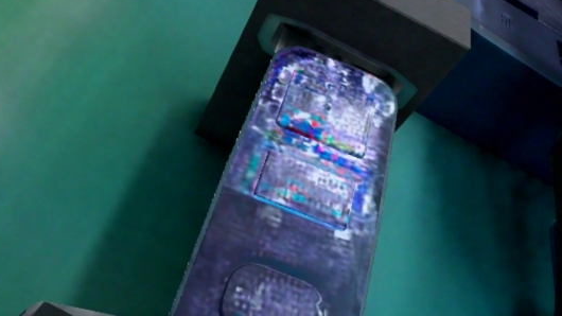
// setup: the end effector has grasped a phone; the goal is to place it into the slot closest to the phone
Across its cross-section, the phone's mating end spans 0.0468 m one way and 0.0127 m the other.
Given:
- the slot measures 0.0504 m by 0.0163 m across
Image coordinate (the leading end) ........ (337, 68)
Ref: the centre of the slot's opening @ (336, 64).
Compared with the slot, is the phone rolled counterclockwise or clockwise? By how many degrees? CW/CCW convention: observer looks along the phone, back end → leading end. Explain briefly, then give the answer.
Across its leading end, its midline runs from (292, 50) to (381, 86)
Matched to the slot, that would run from (294, 47) to (379, 89)
So it's rolled about 6° counterclockwise
Final answer: 6 degrees counterclockwise
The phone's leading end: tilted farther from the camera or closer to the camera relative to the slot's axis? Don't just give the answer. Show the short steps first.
Leading end at (337, 68)
50 mm back along its center line: (306, 178)
If it were straight, that would be at (310, 169)
The difference has a component of 9.8 px farther from the camera
At about 2.18 px/mm, that's 9.8 / 2.18 = 4.5 mm
Its back end leans asin(4.5 / 50) = 5° that way, so its leading end points closer to the camera
Final answer: closer
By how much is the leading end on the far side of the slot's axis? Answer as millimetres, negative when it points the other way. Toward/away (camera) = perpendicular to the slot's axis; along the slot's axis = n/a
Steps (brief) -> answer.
Leading end at (337, 68), slot at (336, 64)
Gap along the axis ≈ 2.5 mm
Pushed straight in, it lands at (338, 64)
Its miss has a component of 0.5 px closer to the camera
Scale that way ≈ 2.2 px/mm
Offset = 0.5 / 2.2 = 0.2 mm
Final answer: -0.2
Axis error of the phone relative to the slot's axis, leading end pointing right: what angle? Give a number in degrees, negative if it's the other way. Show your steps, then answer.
Leading end at (337, 68)
50 mm back along its center line: (306, 178)
If it were straight, that would be at (310, 169)
The difference has a component of 2.0 px left
At about 3.33 px/mm, that's 2.0 / 3.33 = 0.6 mm
Its back end leans asin(0.6 / 50) = 1° that way, so its leading end points right
Final answer: 1
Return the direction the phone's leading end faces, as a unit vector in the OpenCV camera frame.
[0.26, -0.73, 0.63]
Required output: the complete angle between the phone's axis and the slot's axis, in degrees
5
